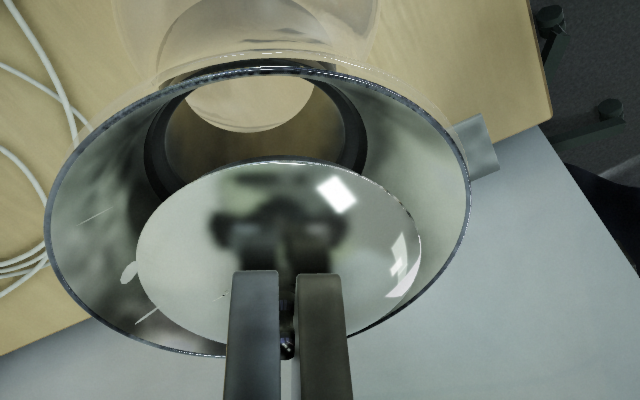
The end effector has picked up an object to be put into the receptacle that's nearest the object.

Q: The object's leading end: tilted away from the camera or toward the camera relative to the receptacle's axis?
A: away
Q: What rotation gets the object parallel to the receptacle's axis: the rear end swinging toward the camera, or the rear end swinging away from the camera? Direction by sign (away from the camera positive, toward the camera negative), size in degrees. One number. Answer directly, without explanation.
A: 2
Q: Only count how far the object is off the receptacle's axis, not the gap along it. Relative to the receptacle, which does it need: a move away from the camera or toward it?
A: away
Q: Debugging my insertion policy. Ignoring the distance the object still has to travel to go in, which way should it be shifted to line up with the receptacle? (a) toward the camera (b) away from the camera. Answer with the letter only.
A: b
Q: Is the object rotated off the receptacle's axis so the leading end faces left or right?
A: right
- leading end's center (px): (280, 241)
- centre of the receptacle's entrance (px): (272, 247)
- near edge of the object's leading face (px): (271, 149)
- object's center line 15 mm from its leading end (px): (283, 305)
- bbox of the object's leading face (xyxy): [161, 149, 395, 310]
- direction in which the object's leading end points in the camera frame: [-0.08, -0.68, 0.73]
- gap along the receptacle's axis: 2.3 mm
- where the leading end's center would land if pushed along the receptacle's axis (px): (279, 232)
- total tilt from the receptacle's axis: 4 degrees
